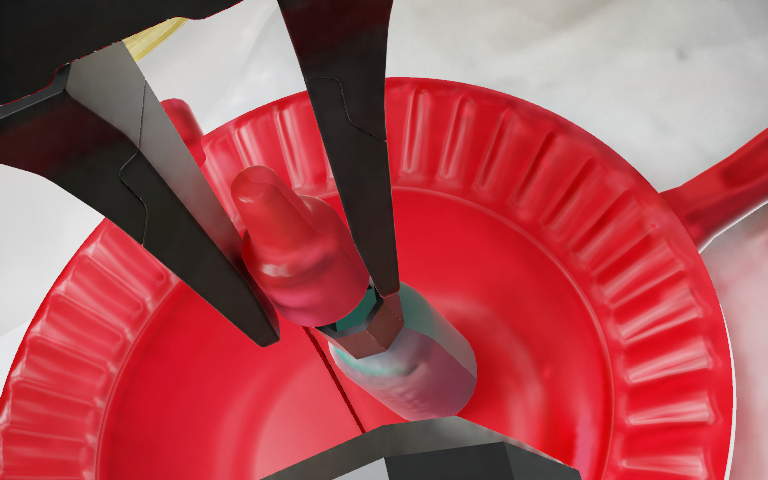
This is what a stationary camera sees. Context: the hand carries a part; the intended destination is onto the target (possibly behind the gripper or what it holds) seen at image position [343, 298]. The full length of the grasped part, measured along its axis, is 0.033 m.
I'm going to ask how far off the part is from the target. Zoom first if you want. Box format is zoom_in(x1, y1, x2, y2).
zoom_in(190, 150, 420, 380)
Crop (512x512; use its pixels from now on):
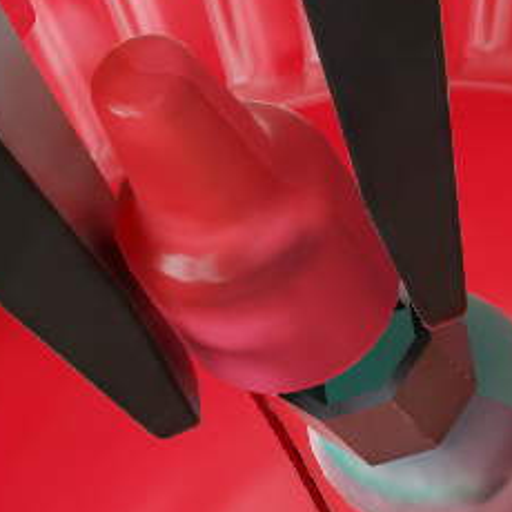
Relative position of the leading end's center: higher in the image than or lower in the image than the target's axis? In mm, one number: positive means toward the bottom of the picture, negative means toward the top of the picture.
-2
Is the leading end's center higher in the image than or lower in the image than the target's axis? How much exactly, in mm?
2 mm higher
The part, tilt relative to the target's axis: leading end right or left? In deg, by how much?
0.8 degrees left
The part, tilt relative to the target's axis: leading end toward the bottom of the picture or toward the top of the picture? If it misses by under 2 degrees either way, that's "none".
Down
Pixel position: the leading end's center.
(292, 296)
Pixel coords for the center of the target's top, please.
(341, 331)
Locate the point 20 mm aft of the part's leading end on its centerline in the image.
(211, 164)
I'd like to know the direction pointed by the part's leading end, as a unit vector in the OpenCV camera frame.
[0.31, 0.57, 0.76]
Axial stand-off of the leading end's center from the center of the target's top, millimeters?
5 mm
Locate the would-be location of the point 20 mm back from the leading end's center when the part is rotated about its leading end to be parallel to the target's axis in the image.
(204, 212)
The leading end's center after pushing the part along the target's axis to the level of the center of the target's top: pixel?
(313, 316)
